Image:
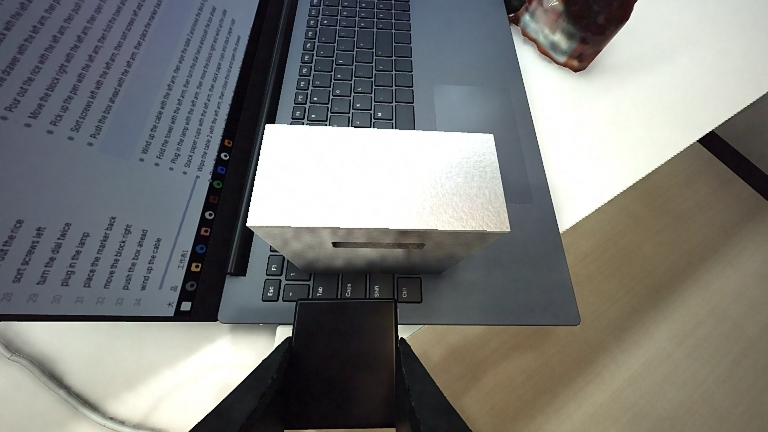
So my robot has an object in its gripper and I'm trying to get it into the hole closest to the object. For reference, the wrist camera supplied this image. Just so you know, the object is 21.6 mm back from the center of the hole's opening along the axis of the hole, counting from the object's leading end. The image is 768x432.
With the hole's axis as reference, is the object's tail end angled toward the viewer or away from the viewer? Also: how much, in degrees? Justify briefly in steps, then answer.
If it were straight, the object would be seen about 86° from end-on
It's seen about 83° from end-on
Its tail end leans 86 - 83 = 3° toward the viewer, so its leading end points away from the viewer
=> Toward, 3°
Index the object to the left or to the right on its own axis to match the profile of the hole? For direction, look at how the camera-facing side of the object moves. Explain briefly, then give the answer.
Across its leading end, its midline runs from [298, 299] to [396, 298]
Matched to the hole, that would run from [297, 298] to [396, 299]
So it's rolled about 2° to the left
=> Right
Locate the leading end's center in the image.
[347, 298]
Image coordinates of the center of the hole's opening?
[378, 245]
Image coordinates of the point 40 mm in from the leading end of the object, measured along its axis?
[341, 426]
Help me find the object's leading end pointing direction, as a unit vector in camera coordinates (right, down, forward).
[-0.01, -0.91, 0.41]
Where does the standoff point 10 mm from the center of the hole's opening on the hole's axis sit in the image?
[378, 269]
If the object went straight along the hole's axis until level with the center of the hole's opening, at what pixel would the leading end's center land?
[350, 244]
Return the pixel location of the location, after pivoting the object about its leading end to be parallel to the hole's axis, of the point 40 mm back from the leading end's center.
[342, 424]
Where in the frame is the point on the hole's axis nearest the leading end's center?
[378, 299]
